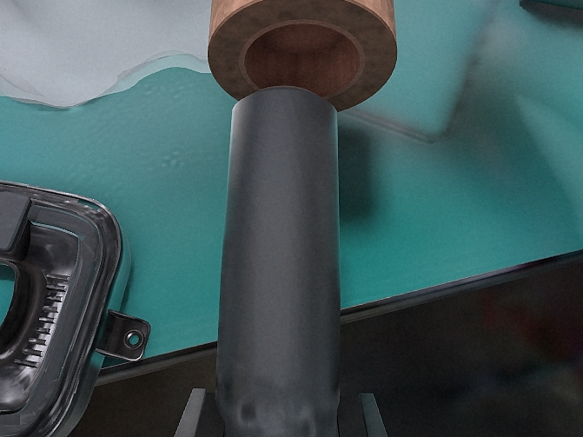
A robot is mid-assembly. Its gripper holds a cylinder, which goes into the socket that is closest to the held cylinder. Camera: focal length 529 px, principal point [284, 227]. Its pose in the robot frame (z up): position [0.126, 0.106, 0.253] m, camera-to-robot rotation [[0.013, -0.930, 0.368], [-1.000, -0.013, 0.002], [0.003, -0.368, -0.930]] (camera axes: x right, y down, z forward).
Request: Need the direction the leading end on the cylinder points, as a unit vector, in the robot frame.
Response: [0.99, -0.01, 0.13]
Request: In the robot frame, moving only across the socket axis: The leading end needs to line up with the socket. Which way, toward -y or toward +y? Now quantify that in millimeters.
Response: 6 mm -y
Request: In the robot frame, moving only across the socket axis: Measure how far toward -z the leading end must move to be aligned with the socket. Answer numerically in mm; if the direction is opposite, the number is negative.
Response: 1
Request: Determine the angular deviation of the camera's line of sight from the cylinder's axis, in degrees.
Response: 63
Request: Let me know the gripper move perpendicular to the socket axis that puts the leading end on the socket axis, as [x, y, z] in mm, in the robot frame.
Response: [0.0, -6.1, -0.8]
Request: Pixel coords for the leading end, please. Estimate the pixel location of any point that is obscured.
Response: [285, 103]
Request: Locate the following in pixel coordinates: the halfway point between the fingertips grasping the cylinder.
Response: [282, 420]
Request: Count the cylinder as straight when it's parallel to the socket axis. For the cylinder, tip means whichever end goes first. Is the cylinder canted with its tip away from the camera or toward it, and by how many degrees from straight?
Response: Tip toward the camera, 8°
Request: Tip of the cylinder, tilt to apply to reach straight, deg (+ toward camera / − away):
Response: -8°
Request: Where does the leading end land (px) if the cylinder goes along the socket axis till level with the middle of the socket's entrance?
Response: [285, 63]
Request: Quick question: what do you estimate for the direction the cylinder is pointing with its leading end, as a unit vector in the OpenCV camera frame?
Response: [0.03, -0.97, 0.24]
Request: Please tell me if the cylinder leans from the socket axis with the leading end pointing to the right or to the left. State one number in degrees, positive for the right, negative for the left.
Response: 1
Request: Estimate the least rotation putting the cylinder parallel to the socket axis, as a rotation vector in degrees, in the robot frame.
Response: [0, 8, 1]
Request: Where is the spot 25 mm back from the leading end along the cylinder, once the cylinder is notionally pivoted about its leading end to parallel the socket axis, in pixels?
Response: [284, 164]
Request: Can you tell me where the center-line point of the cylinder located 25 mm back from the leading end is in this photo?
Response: [283, 168]
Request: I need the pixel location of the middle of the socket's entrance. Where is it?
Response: [301, 65]
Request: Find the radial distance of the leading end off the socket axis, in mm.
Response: 6
